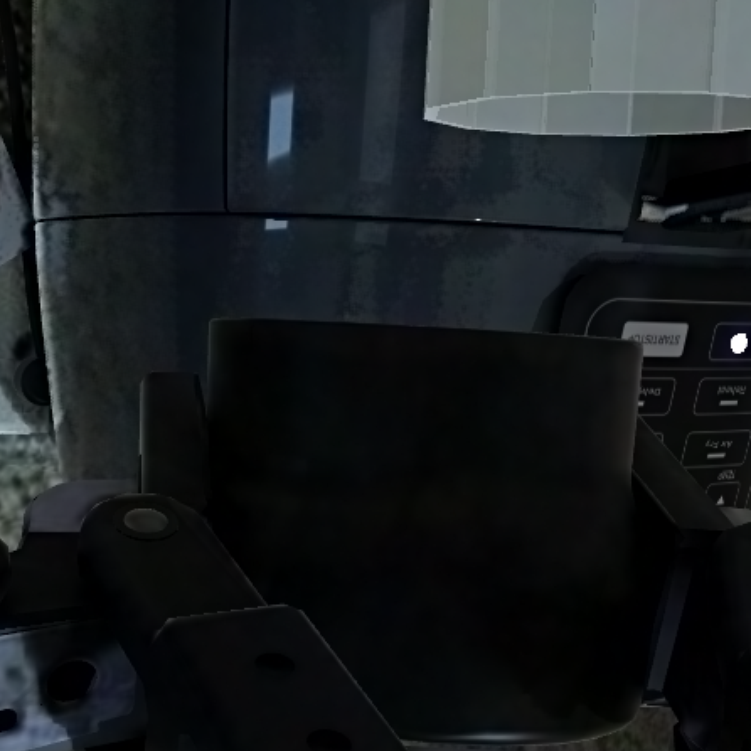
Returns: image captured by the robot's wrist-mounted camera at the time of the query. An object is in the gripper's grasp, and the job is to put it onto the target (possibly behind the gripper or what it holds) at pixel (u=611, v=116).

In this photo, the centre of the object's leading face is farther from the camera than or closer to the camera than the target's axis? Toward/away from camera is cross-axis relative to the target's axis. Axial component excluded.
Closer

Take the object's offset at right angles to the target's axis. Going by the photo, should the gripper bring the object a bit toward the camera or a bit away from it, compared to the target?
A bit away from the camera, 6.9 mm.

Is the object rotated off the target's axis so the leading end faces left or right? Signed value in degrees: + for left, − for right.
0.2

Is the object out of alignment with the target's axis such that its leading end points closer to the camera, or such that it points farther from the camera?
Farther

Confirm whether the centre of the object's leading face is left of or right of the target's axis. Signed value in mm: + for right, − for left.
-19.1
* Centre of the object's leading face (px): (419, 328)
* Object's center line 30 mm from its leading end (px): (404, 596)
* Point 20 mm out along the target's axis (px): (600, 296)
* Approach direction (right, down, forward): [0.04, -1.00, -0.07]

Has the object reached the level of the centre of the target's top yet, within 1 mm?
No
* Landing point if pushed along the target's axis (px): (431, 108)
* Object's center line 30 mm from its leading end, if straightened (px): (405, 593)
